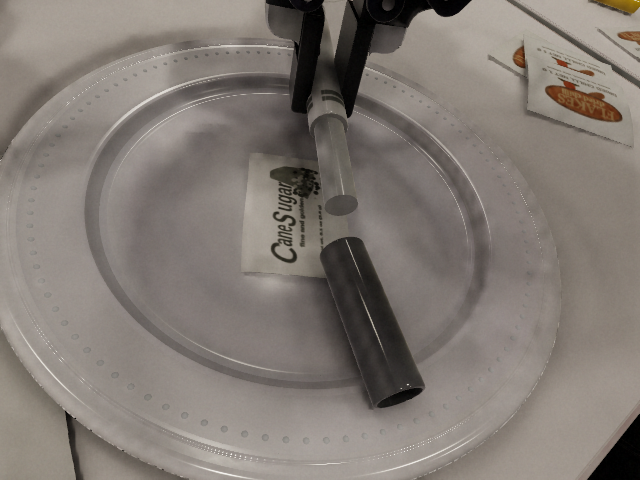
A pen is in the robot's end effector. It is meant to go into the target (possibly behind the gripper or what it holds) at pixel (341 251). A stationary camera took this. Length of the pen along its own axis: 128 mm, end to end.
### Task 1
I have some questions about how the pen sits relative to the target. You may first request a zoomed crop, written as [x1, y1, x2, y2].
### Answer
[260, 130, 450, 320]
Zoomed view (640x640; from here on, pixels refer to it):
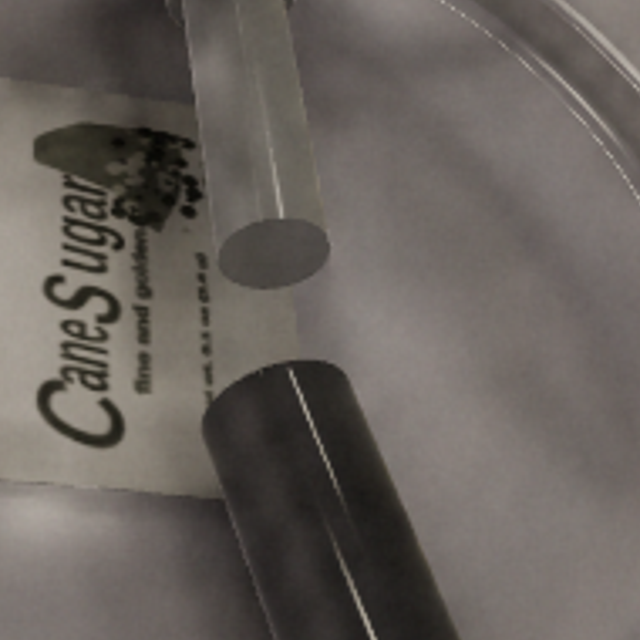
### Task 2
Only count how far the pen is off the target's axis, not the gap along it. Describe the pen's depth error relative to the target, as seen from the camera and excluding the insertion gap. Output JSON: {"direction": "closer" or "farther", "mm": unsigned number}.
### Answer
{"direction": "closer", "mm": 3.9}
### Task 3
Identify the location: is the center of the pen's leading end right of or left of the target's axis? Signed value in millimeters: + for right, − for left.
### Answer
5.3
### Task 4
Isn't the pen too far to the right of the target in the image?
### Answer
Yes
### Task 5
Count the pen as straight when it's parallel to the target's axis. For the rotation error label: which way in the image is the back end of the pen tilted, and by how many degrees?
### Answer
Right, 11°
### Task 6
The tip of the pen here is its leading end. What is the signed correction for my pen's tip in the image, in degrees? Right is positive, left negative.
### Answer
11°
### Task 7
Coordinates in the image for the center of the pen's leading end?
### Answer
[274, 254]
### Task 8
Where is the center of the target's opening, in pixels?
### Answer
[275, 409]
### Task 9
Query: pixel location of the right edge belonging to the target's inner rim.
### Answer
[346, 380]
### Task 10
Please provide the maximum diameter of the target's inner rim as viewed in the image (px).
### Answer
152 px
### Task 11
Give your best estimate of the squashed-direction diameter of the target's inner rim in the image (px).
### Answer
80 px
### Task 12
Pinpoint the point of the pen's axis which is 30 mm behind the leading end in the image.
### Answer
[238, 34]
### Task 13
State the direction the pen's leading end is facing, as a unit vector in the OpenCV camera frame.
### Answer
[0.10, 0.83, -0.55]
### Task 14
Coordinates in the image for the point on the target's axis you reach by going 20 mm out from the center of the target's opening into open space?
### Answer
[212, 251]
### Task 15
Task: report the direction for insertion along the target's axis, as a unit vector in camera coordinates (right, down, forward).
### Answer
[0.28, 0.77, -0.57]
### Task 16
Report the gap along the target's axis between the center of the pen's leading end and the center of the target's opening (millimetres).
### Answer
13.5 mm
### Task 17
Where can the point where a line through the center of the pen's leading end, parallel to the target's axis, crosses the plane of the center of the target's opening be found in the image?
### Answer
[321, 365]
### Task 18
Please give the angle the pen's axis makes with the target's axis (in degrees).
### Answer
11 degrees
